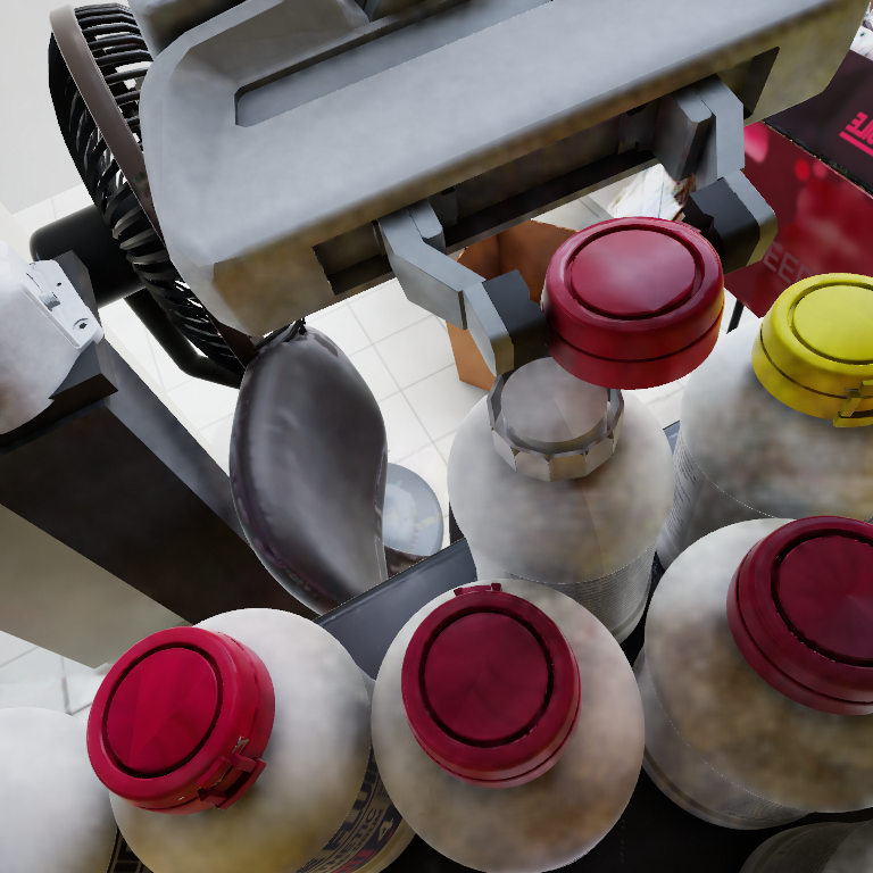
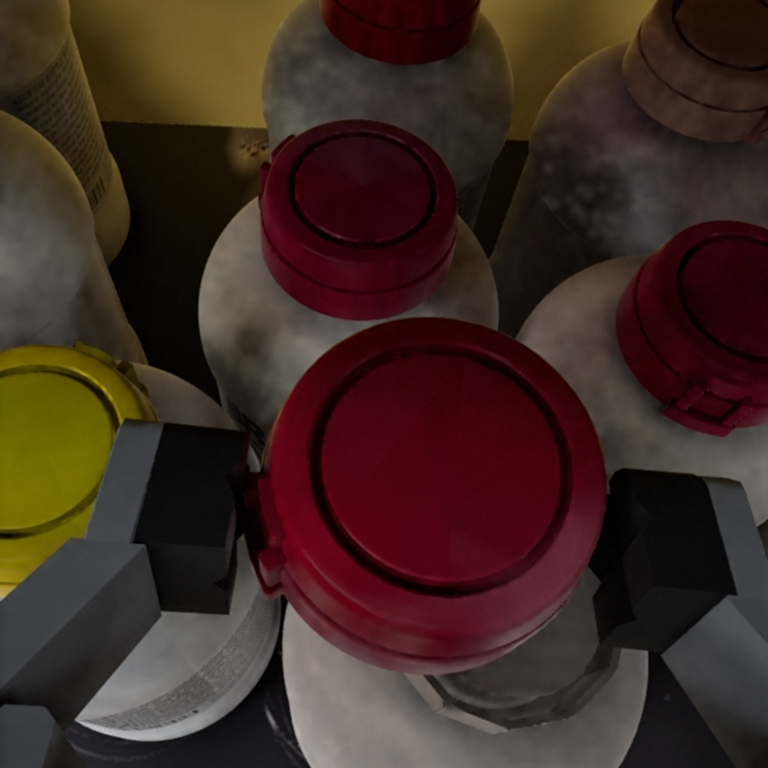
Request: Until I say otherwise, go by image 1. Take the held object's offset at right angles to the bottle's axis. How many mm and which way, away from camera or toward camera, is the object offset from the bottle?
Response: 5.7 mm away from the camera.

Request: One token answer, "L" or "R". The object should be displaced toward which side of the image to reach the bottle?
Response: L

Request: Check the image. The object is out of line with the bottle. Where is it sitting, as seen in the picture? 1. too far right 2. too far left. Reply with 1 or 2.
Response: 1

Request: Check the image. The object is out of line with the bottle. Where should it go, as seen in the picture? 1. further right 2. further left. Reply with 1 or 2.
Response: 2
